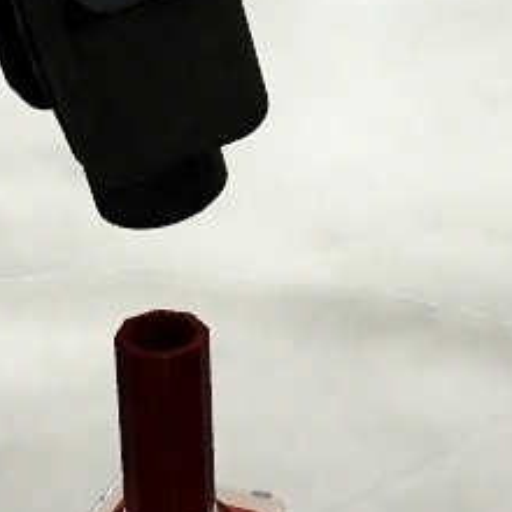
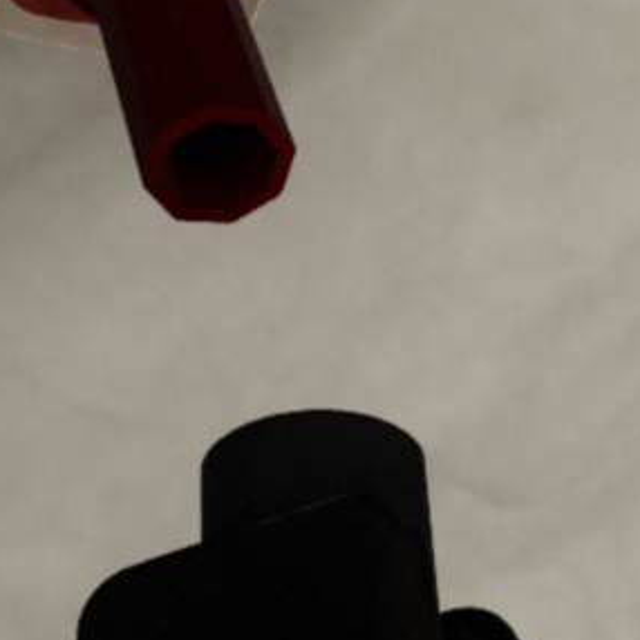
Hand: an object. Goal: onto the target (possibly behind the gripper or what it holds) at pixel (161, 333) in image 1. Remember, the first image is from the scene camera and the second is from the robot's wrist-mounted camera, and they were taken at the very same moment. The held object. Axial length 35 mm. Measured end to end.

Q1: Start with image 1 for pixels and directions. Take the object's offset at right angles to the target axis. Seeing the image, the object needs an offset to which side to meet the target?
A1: The left
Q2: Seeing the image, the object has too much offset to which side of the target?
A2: The right
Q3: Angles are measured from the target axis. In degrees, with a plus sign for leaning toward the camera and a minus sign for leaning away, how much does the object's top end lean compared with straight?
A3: +7°
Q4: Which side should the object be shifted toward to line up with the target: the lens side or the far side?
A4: the far side
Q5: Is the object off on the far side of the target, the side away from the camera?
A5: No
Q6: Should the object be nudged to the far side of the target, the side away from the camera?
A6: Yes
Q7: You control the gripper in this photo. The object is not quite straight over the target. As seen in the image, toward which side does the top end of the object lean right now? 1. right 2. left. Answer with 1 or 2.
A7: 2
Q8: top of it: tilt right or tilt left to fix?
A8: right
